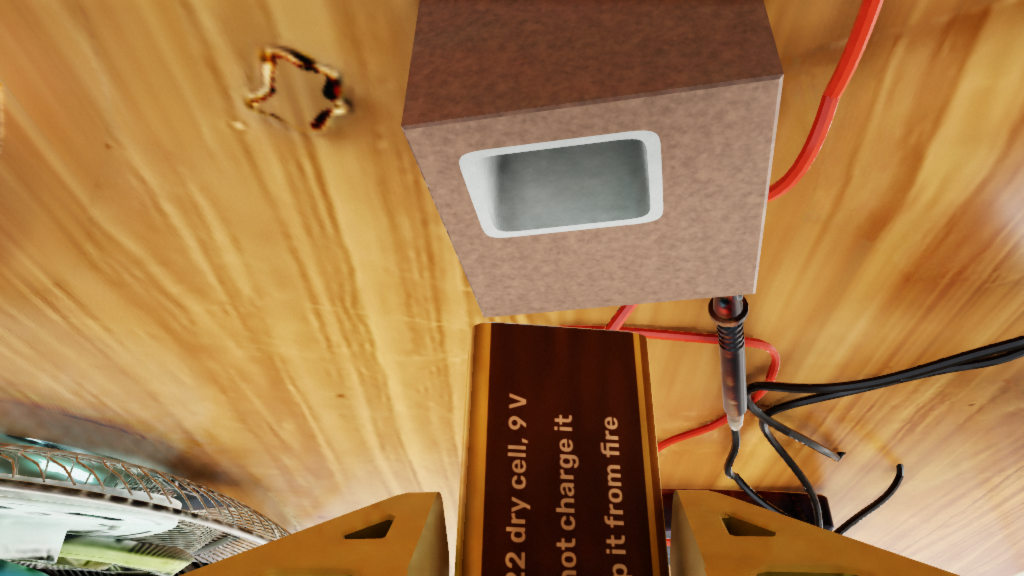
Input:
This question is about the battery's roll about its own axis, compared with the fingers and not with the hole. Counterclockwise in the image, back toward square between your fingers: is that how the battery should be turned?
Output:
Yes
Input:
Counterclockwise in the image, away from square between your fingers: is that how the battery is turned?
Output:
No
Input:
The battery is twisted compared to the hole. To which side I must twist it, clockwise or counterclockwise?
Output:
Counterclockwise
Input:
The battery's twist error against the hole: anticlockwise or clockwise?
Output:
The twist error is clockwise.
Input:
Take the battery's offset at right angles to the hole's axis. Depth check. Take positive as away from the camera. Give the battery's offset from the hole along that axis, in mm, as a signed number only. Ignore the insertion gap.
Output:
-2.6
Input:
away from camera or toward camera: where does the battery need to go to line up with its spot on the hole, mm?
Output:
away from camera, 2.6 mm
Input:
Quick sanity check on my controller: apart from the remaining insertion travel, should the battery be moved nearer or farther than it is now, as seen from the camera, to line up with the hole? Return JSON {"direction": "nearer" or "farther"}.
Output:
{"direction": "farther"}
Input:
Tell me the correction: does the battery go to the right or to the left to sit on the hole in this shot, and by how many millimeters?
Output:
To the right, 2.3 millimeters
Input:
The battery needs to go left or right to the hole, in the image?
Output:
Right
